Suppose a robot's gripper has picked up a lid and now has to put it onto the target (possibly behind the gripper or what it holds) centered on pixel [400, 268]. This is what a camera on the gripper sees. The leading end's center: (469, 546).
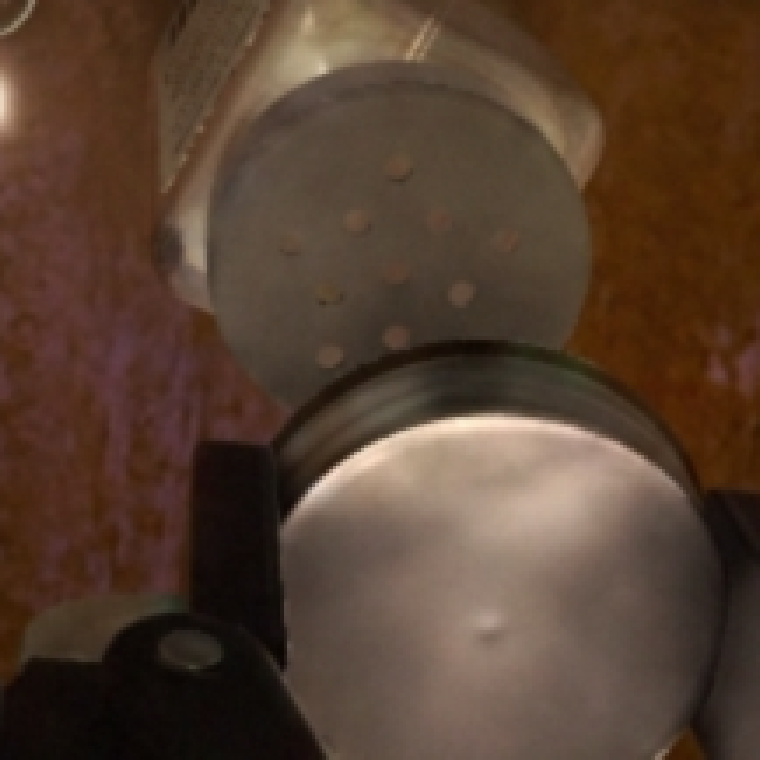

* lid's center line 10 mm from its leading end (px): (484, 610)
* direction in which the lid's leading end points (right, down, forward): [0.03, -0.30, 0.95]
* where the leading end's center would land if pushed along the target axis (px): (429, 423)
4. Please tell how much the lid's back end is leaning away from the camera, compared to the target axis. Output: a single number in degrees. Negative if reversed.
1
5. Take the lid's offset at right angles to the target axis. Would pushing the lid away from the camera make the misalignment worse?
Yes
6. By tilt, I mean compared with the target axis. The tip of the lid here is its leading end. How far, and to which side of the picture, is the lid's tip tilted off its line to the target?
2° to the right
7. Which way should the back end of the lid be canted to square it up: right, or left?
It should be canted right.
